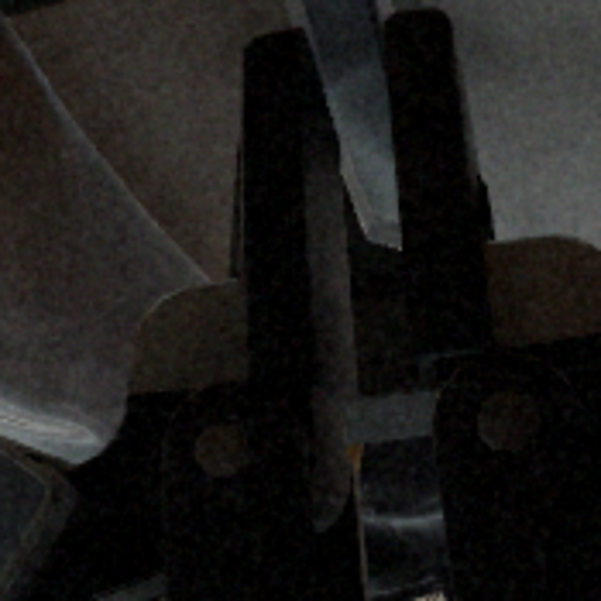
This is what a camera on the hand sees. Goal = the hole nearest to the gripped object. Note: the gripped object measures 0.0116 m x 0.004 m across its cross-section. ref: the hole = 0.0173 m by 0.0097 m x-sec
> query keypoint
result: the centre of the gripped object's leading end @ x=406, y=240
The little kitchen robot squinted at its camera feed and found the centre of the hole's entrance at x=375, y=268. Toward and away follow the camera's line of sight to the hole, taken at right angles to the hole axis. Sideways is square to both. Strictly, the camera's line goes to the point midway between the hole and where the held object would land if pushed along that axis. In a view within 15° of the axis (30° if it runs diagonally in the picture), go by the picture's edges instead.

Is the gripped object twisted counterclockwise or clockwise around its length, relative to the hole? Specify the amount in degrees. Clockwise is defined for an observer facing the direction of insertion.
25° clockwise

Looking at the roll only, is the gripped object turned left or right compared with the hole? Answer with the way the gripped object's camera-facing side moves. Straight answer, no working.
left

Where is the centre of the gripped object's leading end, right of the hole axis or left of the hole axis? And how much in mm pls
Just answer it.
6.0 mm right

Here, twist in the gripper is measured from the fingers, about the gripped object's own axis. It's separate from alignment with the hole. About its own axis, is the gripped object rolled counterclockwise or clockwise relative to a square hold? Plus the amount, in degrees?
26° clockwise

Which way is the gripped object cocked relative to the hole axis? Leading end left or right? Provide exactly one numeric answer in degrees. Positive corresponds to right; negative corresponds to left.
-5

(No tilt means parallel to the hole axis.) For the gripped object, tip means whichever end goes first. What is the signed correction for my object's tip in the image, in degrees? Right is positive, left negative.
5°

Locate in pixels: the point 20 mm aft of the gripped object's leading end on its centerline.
x=380, y=153

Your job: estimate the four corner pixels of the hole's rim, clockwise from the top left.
x=320, y=250, x=428, y=231, x=433, y=287, x=320, y=305

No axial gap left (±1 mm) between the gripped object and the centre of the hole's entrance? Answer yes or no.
no

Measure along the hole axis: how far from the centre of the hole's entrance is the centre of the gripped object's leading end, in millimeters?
6.3 mm

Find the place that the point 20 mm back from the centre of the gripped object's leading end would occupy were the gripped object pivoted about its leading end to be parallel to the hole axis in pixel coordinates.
x=367, y=159

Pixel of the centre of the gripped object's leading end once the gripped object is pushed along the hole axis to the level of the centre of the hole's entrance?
x=416, y=261

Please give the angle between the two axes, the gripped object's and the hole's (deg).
5
